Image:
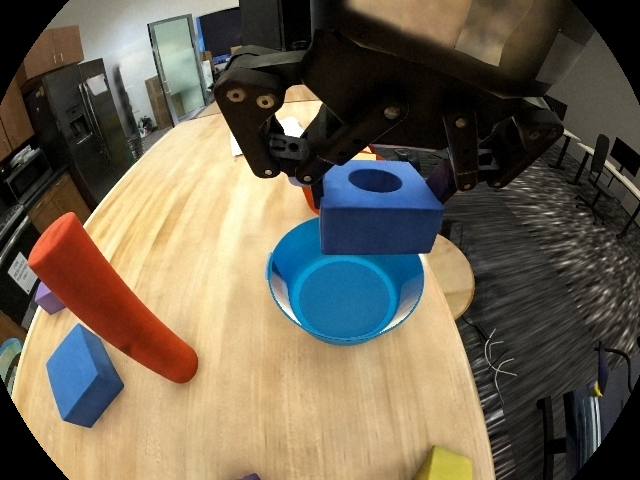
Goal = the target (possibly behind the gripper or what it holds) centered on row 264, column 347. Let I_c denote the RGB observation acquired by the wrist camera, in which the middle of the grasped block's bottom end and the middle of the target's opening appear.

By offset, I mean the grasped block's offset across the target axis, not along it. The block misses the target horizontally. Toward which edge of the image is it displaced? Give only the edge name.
right
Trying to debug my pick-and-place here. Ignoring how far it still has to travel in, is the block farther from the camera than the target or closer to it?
Farther
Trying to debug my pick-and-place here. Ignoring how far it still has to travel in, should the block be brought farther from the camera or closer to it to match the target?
Closer
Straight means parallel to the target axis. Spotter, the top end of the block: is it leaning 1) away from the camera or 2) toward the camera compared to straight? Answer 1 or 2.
1
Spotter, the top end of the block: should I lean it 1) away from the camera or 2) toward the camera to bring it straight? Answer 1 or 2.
2
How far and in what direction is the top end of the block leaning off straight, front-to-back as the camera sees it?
6.9° away from the camera
